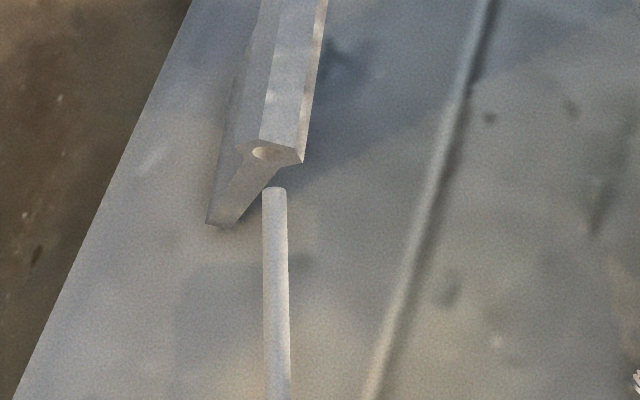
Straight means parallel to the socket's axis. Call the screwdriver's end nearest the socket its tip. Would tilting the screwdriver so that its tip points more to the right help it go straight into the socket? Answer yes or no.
yes
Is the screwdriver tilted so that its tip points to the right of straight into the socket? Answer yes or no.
no
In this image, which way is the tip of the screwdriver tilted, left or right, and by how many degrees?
Left, 10 degrees
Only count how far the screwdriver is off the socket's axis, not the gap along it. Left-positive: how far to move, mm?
2 mm
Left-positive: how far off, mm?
-2 mm
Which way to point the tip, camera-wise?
Toward the camera.
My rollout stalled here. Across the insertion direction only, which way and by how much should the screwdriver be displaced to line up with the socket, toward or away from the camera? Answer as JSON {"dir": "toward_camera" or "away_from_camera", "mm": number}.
{"dir": "away_from_camera", "mm": 3}
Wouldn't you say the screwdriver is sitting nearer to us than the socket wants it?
Yes
